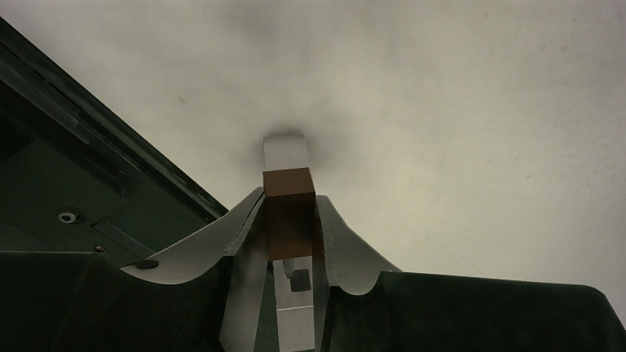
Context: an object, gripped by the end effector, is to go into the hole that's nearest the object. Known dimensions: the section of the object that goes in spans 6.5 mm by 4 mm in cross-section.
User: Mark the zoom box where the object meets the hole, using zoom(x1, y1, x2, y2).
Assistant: zoom(240, 210, 340, 310)
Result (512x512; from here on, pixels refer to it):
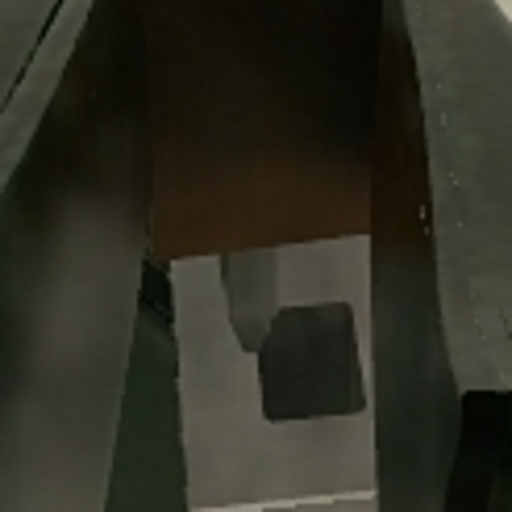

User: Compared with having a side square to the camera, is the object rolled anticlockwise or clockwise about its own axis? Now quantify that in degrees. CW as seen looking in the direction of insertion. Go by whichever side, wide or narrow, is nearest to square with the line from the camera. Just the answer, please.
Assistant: anticlockwise, 8°

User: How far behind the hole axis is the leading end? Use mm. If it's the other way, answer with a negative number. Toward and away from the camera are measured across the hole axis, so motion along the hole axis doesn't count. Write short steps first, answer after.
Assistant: Leading end at x=248, y=336, hole at x=308, y=360
Gap along the axis ≈ 3.3 mm
Pushed straight in, it lands at x=249, y=359
Its miss has a component of 2.9 px away from the viewer
Scale that way ≈ 10.14 px/mm
Offset = 2.9 / 10.14 = 0.3 mm
=> 0.3

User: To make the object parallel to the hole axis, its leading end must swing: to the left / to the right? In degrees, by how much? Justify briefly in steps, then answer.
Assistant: Leading end at x=248, y=336
30 mm back along its center line: x=245, y=94
If it were straight, that would be at x=238, y=96
The difference has a component of 6.8 px to the right
At about 13.52 px/mm, that's 6.8 / 13.52 = 0.5 mm
Its tail end leans asin(0.5 / 30) = 1° that way, so its leading end points to the left
=> right, 1°
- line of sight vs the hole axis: 34°
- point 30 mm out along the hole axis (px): x=306, y=126
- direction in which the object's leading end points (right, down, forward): [-0.03, 0.75, 0.66]
